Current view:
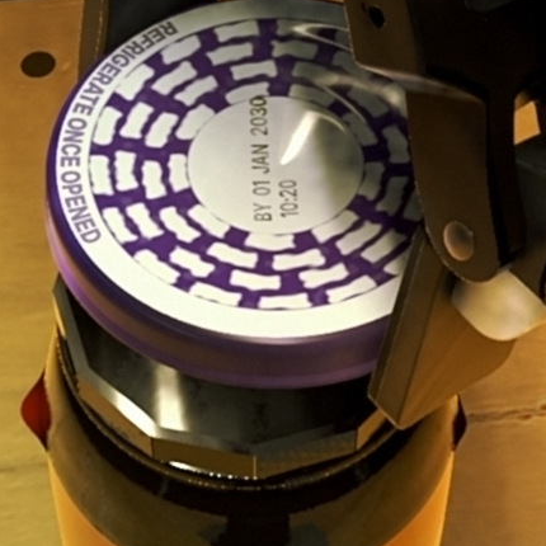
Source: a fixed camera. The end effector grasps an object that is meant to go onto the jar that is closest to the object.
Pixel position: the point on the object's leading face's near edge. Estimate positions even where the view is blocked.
(274, 391)
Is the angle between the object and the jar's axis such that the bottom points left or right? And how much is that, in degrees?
0°
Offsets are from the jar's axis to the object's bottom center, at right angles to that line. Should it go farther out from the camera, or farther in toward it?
Farther out from the camera, 0.6 mm.
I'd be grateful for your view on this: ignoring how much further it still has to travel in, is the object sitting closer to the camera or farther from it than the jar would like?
closer
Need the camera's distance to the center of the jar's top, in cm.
28.9 cm
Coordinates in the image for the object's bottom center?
(274, 195)
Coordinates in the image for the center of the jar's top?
(246, 283)
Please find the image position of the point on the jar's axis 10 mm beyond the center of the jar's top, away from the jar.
(246, 246)
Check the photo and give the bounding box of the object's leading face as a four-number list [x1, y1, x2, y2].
[45, 27, 506, 391]
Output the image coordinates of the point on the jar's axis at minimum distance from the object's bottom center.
(246, 192)
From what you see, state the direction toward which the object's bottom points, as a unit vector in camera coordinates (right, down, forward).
[0.02, 0.62, 0.79]
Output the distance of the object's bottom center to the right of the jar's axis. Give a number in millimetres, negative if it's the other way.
4.1
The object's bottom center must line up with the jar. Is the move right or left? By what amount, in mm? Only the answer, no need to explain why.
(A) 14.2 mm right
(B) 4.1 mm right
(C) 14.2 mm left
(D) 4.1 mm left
D
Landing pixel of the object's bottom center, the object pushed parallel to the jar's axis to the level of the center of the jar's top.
(273, 286)
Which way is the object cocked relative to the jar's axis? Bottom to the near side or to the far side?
Near side
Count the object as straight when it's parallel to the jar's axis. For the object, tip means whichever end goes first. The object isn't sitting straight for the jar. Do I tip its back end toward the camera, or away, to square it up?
Toward
